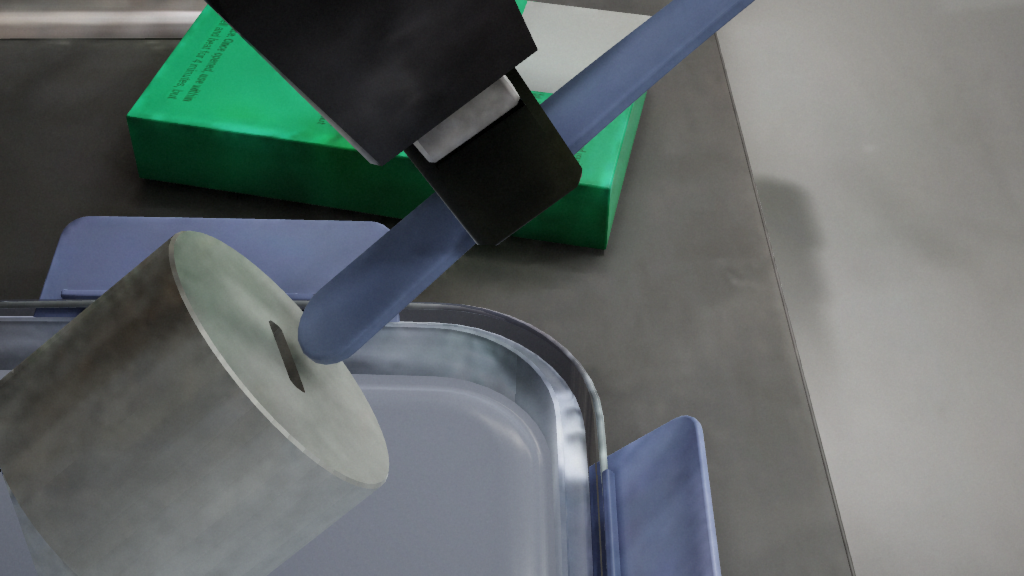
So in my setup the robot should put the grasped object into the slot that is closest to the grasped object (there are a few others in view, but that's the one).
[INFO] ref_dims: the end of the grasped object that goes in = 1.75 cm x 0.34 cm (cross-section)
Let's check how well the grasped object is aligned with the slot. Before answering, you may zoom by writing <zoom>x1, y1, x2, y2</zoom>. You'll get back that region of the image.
<zoom>250, 190, 480, 420</zoom>
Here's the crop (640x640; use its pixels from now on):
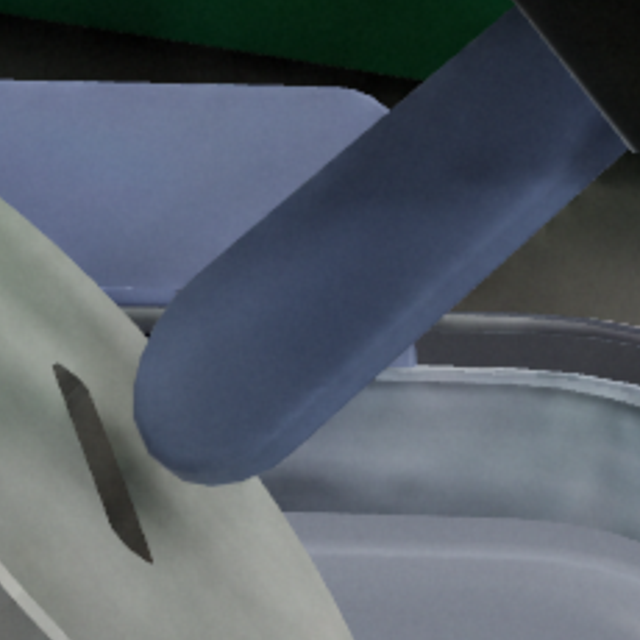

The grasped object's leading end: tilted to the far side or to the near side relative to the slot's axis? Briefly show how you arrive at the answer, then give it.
If it were straight, the grasped object would be seen about 74° from end-on
It's seen about 77° from end-on
Its tail end leans 77 - 74 = 3° to the far side, so its leading end points to the near side
So: near side

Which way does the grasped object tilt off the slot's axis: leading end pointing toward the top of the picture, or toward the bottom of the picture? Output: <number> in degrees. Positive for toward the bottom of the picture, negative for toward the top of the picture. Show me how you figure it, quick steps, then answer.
Leading end at (148, 445)
30 mm back along its center line: (511, 138)
If it were straight, that would be at (515, 149)
The difference has a component of 10.7 px toward the top of the picture
At about 16.16 px/mm, that's 10.7 / 16.16 = 0.7 mm
Its tail end leans asin(0.7 / 30) = 1° that way, so its leading end points toward the bottom of the picture
So: 1

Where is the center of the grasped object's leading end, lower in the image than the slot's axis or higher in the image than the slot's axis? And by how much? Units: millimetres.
lower, 1.2 mm
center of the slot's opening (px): (101, 459)
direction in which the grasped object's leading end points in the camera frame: [-0.76, 0.64, 0.08]
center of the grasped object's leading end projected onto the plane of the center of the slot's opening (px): (116, 470)
